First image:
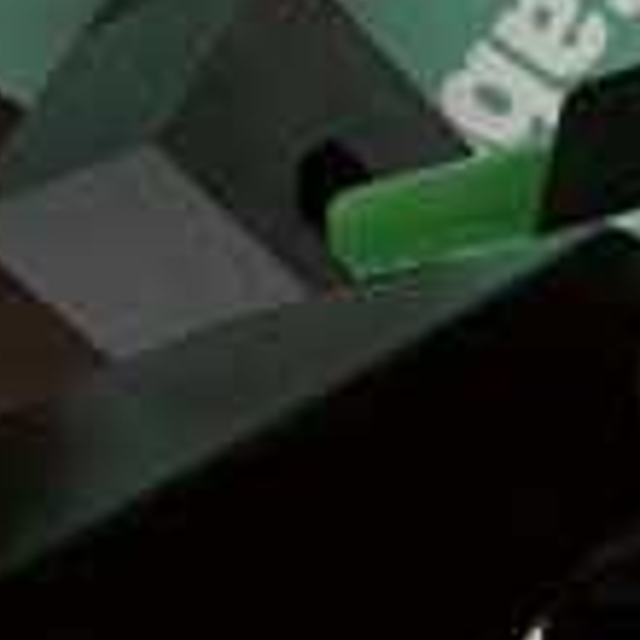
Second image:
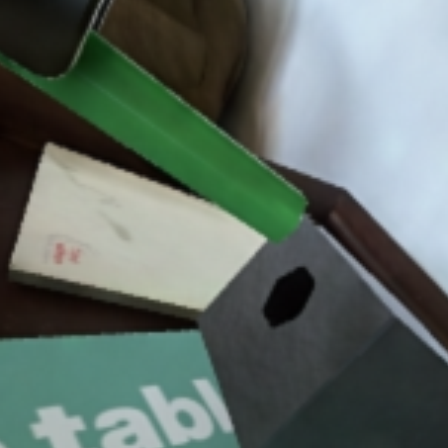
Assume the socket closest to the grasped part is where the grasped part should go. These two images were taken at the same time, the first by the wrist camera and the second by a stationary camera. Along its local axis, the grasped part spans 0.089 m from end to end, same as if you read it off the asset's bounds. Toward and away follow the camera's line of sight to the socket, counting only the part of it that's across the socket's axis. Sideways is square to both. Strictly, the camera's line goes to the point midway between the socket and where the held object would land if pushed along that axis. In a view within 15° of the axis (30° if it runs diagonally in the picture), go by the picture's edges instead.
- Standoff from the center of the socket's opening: 11.4 mm
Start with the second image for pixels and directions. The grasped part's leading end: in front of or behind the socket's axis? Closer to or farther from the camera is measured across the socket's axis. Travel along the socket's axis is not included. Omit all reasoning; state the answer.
In front
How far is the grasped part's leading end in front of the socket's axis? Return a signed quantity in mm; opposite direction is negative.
4.6
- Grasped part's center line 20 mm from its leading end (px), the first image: (519, 192)
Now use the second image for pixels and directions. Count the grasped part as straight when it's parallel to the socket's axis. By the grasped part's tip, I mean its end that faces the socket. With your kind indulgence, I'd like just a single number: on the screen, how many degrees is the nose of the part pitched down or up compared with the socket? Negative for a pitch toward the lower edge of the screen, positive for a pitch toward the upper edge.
+6°
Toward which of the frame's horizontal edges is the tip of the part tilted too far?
Toward the top edge
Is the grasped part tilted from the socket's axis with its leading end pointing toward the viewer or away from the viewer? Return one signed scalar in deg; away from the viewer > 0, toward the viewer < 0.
-7
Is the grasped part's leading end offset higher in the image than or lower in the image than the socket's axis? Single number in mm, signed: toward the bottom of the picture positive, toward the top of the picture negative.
-9.9
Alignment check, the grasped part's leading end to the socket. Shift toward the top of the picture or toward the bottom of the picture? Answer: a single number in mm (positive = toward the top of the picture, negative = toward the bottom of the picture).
-9.9
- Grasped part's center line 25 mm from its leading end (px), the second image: (117, 95)
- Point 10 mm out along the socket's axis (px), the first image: (398, 176)
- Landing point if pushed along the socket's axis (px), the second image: (335, 261)
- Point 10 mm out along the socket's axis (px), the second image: (245, 265)
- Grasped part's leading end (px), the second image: (289, 218)
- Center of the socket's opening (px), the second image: (287, 296)
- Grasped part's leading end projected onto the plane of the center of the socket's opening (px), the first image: (281, 251)
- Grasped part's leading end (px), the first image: (352, 233)
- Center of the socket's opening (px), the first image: (336, 194)
